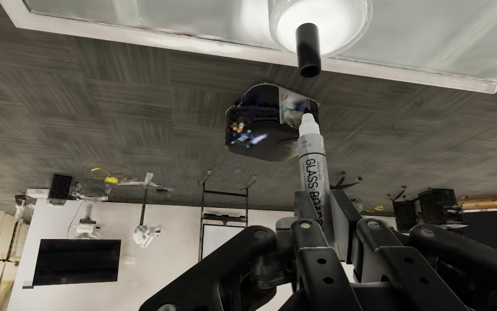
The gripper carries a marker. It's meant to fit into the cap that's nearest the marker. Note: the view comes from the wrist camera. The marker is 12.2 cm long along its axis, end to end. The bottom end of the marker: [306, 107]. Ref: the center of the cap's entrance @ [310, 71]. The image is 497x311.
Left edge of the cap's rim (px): [300, 73]
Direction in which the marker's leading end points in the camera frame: [-0.01, -0.89, 0.46]
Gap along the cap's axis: 35 mm
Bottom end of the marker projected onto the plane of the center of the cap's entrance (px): [303, 64]
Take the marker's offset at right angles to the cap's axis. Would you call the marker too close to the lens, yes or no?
Yes
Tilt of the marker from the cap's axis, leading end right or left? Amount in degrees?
2 degrees left
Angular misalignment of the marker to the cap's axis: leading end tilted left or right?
Left
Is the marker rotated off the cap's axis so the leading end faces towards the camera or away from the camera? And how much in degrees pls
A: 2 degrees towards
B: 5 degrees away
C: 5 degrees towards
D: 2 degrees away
B
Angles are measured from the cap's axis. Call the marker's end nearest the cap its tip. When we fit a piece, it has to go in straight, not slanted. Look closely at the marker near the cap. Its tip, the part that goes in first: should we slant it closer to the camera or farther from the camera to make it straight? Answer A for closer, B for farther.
A
